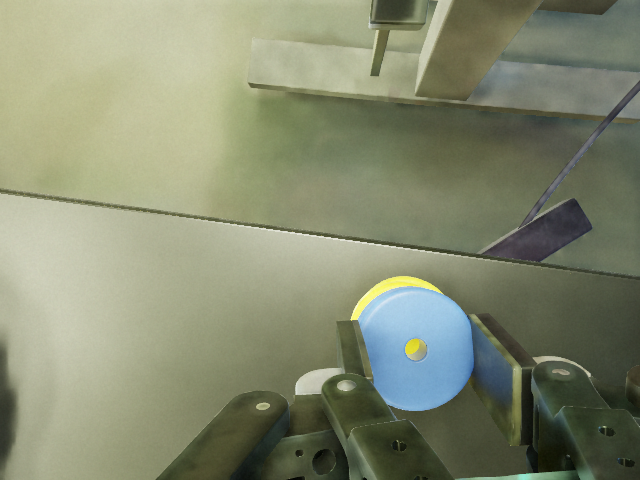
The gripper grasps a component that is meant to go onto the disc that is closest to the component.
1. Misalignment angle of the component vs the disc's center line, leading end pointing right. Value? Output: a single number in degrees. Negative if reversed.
-5
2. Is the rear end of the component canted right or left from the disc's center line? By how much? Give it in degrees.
Right, 5 degrees
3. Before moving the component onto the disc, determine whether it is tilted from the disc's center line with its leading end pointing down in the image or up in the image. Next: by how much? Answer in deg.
Down, 1 degree
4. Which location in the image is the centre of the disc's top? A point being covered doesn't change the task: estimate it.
x=401, y=334
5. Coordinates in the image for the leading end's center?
x=409, y=343
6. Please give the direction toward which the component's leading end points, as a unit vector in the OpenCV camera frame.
[-0.04, 0.03, 1.00]
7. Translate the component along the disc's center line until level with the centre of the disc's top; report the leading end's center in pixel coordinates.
x=402, y=334
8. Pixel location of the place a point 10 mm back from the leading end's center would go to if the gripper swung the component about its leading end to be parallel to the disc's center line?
x=412, y=349
